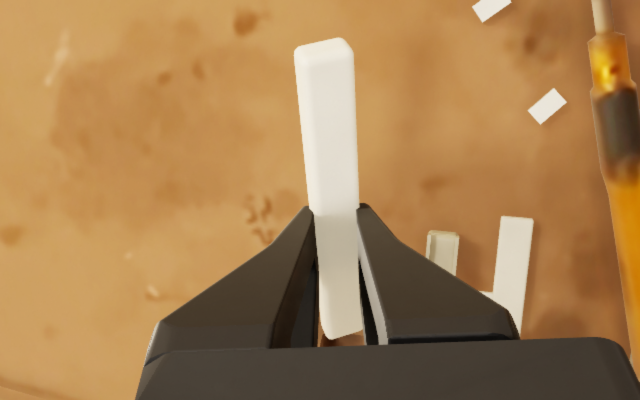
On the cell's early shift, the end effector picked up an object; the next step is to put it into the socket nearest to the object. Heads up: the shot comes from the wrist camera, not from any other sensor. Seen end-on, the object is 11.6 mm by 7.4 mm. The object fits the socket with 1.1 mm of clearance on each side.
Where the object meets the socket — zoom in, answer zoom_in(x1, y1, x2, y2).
zoom_in(280, 200, 480, 400)
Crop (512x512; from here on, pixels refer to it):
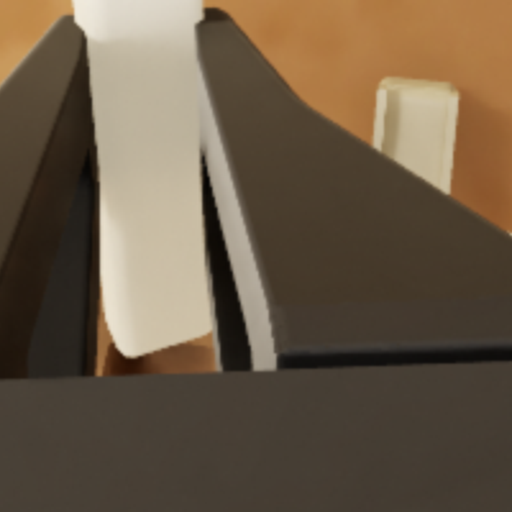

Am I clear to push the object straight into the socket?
Not yet. Turn the object 29° clockwise, as seen from its rear end. Move the object 3 mm to the far side. Then push it straight in.

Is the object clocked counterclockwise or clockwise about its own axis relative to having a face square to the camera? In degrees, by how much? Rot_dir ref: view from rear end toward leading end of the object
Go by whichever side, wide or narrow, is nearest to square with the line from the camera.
counterclockwise, 16°

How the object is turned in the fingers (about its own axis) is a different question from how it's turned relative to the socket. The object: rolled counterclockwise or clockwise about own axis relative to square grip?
counterclockwise

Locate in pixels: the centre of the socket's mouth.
(159, 372)

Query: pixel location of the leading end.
(160, 328)

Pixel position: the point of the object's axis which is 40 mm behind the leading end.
(142, 75)

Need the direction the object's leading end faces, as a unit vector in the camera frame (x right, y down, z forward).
[0.07, 0.75, 0.66]

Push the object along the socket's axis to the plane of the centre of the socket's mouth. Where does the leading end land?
(162, 396)

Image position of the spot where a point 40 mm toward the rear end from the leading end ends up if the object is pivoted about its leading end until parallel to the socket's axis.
(152, 78)
